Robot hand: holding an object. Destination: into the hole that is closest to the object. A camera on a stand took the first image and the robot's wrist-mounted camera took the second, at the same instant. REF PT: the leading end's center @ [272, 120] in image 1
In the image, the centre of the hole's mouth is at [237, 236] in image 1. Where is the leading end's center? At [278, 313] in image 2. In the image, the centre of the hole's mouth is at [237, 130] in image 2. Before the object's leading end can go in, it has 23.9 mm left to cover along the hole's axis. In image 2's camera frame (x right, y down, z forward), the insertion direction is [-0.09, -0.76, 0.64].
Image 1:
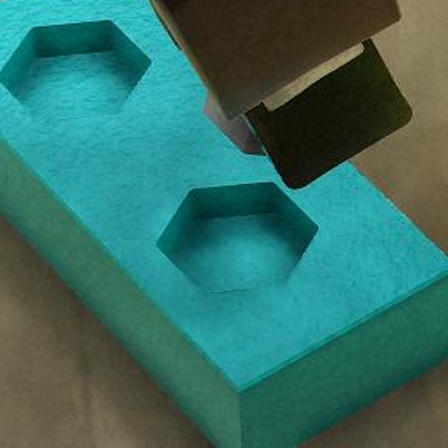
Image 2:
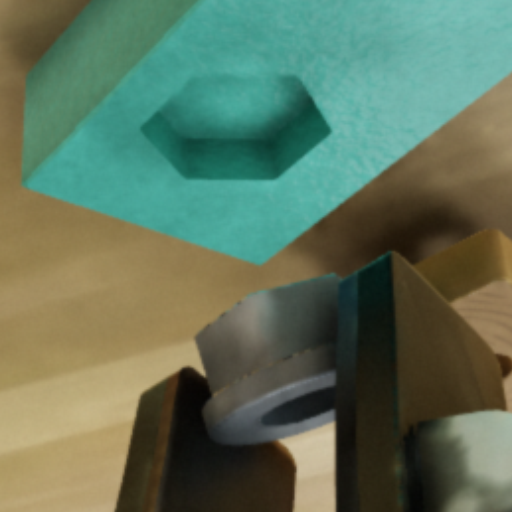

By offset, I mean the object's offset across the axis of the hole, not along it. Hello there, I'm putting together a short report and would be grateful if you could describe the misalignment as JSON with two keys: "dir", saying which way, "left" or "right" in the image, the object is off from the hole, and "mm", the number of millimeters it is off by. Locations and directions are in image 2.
{"dir": "right", "mm": 2.5}
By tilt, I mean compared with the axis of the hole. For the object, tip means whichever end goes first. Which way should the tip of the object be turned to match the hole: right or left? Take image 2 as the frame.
Right
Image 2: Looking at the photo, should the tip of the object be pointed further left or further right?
It should be pointed further right.
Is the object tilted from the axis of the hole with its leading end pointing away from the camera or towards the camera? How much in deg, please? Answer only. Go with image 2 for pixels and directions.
10.6 degrees towards
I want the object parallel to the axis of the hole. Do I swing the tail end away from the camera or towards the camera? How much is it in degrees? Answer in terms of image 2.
10.6 degrees towards
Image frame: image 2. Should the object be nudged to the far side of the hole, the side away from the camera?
No
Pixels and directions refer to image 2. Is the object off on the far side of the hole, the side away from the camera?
Yes
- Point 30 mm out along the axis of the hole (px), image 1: [229, 97]
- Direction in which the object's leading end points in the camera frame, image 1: [-0.17, 0.80, 0.58]
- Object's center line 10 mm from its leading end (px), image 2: [305, 392]
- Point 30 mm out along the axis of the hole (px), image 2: [259, 338]
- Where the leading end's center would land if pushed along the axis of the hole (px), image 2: [259, 154]
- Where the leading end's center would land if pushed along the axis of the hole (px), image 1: [277, 230]
